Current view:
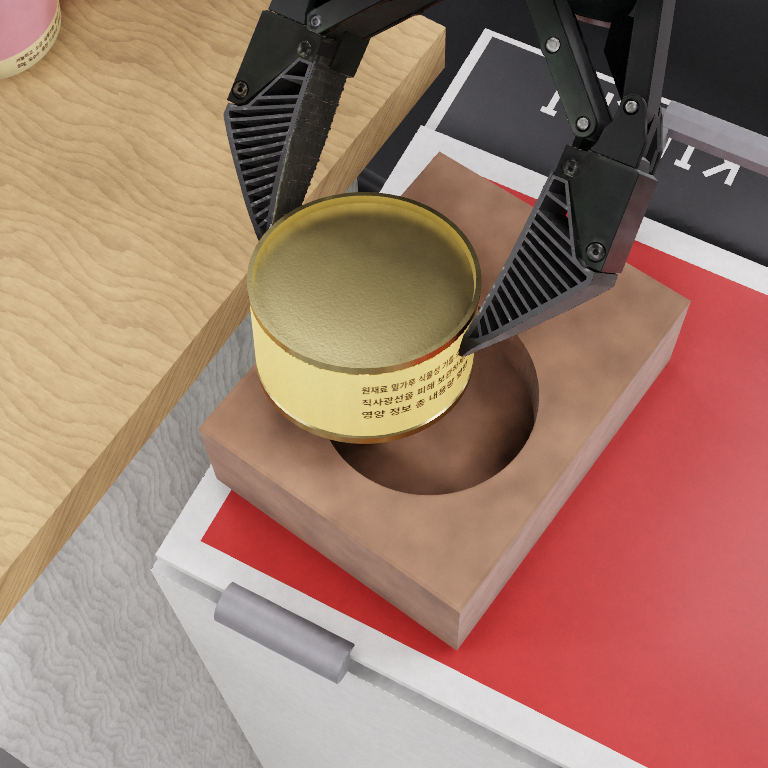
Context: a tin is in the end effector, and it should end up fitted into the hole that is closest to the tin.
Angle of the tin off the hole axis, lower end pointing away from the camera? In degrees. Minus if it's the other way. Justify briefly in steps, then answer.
Lower end at (364, 353)
30 mm back along its center line: (364, 296)
If it were straight, that would be at (361, 311)
The difference has a component of 16.1 px away from the camera
At about 2.72 px/mm, that's 16.1 / 2.72 = 5.9 mm
Its top leans asin(5.9 / 30) = 11° that way, so its lower end points toward the camera
So: -11

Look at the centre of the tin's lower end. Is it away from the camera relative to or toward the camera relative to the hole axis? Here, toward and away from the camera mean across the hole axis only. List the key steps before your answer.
Lower end at (364, 353), hole at (428, 391)
Gap along the axis ≈ 8.2 mm
Pushed straight in, it lands at (365, 364)
Its miss has a component of 29.7 px away from the camera
Scale that way ≈ 2.61 px/mm
Offset = 29.7 / 2.61 = 11.4 mm
So: Away

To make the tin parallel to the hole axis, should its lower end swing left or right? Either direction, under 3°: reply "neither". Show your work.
Lower end at (364, 353)
30 mm back along its center line: (364, 296)
If it were straight, that would be at (361, 311)
The difference has a component of 3.7 px right
At about 3.11 px/mm, that's 3.7 / 3.11 = 1.2 mm
Its top leans asin(1.2 / 30) = 2° that way, so its lower end points left
So: neither

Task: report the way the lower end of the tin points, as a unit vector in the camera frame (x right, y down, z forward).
[-0.01, 0.60, 0.80]

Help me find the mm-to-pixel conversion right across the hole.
2.9

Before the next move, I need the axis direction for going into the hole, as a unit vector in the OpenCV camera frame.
[0.03, 0.43, 0.90]
